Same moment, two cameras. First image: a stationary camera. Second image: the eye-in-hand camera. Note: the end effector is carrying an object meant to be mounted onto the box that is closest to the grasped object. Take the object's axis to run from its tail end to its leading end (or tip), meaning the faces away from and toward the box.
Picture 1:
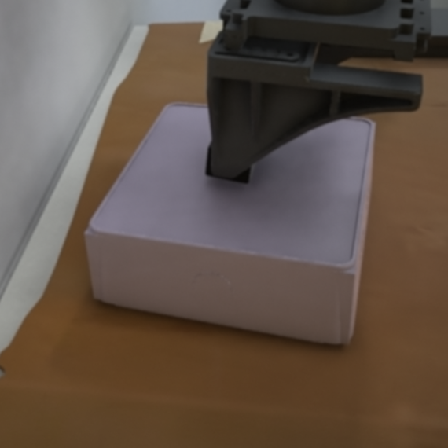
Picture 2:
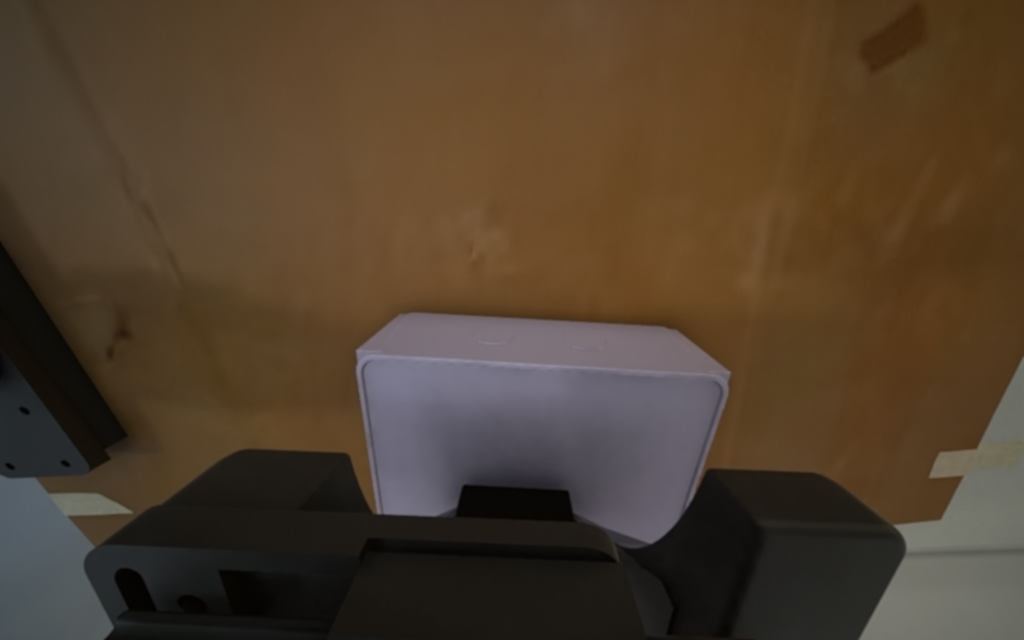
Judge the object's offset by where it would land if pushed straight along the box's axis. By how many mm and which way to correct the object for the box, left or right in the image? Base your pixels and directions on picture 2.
7 mm right
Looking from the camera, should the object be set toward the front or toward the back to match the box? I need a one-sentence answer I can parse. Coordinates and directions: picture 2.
It should be set toward the front.
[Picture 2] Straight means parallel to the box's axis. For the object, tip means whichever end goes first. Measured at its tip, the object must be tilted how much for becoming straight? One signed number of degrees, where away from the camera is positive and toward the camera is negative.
-7°
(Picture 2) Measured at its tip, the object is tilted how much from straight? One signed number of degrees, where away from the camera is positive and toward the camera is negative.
+7°
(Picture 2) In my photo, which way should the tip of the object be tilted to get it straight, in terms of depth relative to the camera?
Toward the camera
